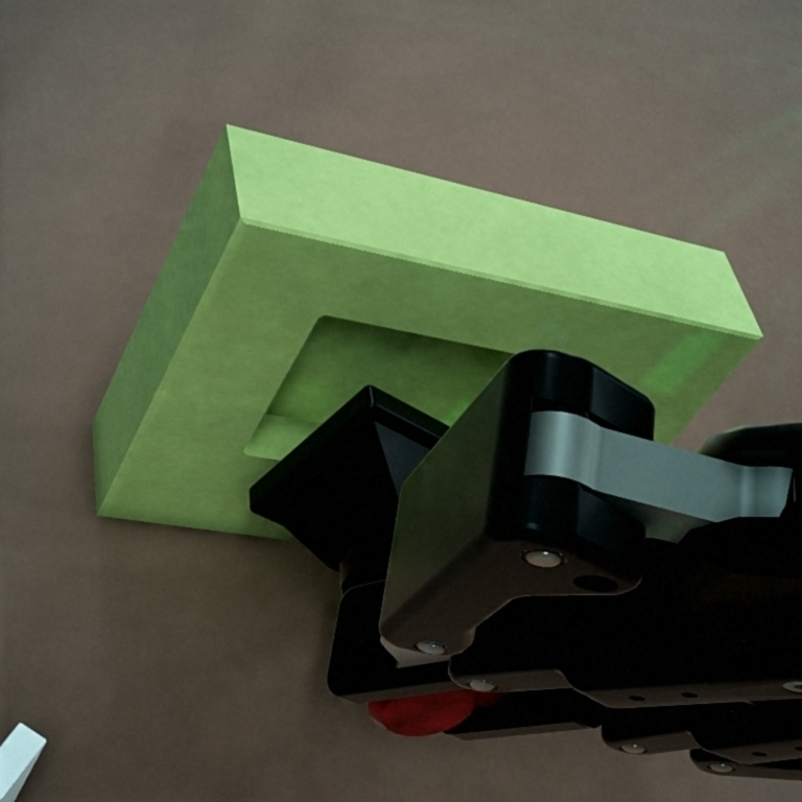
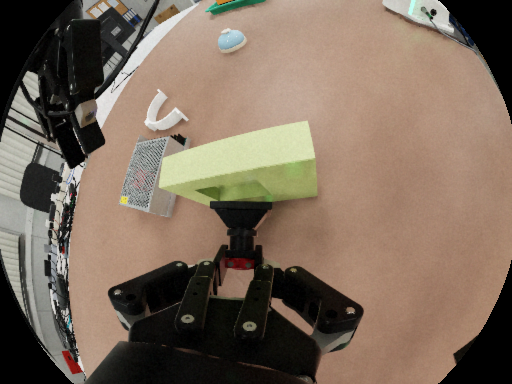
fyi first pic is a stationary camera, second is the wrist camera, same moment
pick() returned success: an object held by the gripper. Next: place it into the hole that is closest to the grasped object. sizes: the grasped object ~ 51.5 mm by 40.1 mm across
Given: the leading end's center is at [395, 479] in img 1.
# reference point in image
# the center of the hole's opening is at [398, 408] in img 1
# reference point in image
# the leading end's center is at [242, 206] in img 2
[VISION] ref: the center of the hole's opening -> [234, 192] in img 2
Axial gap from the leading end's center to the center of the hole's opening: 10.1 mm
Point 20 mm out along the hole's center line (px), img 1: [415, 481]

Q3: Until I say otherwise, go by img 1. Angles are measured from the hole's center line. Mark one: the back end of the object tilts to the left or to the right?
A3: left

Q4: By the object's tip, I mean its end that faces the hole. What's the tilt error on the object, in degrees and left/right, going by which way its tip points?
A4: 2° right
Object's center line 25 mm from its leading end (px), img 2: [241, 233]
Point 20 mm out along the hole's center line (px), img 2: [234, 215]

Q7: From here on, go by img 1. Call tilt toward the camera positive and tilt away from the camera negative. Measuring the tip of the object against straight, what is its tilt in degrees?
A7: -3°

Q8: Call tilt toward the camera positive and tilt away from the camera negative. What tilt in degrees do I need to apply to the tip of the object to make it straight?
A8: +3°
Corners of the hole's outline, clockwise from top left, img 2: [193, 190], [256, 179], [272, 194], [219, 201]
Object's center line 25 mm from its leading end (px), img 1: [411, 571]
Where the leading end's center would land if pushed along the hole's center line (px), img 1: [387, 444]
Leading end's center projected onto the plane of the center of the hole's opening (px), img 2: [242, 195]

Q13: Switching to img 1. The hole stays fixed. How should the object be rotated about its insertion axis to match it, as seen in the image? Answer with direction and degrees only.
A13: counterclockwise 17 degrees

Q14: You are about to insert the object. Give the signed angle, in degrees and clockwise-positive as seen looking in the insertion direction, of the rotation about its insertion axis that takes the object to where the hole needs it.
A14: -17°

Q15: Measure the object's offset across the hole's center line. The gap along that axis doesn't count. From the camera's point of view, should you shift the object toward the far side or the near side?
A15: The near side
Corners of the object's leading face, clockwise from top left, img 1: [245, 487], [367, 379], [540, 471], [419, 565]
